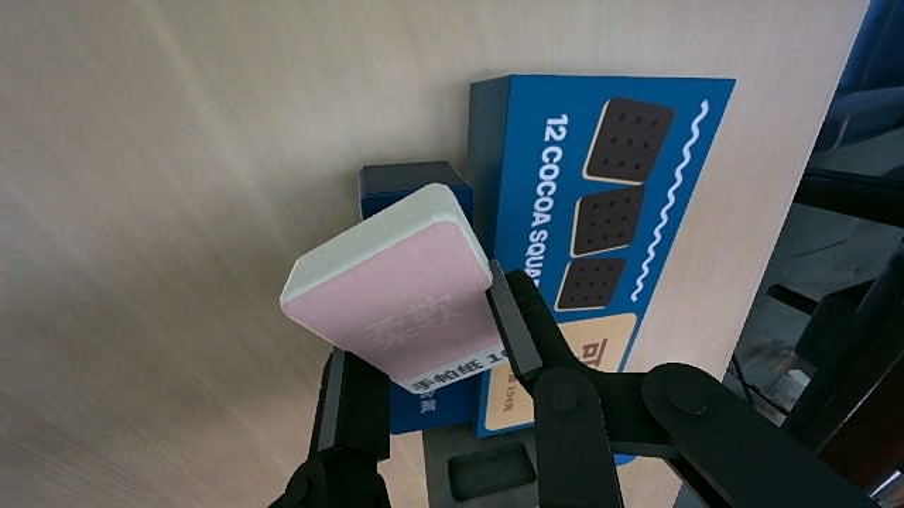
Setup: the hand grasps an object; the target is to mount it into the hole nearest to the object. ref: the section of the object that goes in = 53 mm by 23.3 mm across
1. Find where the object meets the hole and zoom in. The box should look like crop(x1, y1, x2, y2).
crop(260, 58, 710, 508)
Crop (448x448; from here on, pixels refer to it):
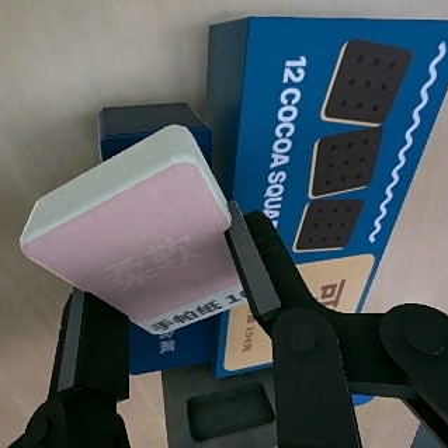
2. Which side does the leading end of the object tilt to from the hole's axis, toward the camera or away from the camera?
Away
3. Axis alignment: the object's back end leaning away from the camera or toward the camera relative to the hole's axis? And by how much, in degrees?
Toward, 15°
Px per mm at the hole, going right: 1.6
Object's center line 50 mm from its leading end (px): x=147, y=225
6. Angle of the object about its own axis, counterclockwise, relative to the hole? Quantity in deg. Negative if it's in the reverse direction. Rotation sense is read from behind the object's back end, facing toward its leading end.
-5
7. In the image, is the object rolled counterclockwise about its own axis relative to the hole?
No
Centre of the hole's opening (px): x=229, y=409
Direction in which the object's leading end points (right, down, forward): [0.42, 0.68, 0.60]
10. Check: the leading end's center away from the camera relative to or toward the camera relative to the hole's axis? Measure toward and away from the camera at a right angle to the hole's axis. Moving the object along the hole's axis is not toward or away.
Toward
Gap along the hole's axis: 111 mm
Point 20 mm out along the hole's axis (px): x=229, y=392
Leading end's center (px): x=206, y=295
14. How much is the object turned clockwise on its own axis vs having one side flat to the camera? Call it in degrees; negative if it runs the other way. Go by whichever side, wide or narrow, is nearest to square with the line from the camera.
+25
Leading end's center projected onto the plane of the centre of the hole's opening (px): x=211, y=423
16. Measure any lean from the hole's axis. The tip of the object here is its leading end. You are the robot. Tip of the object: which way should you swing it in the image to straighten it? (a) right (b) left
b
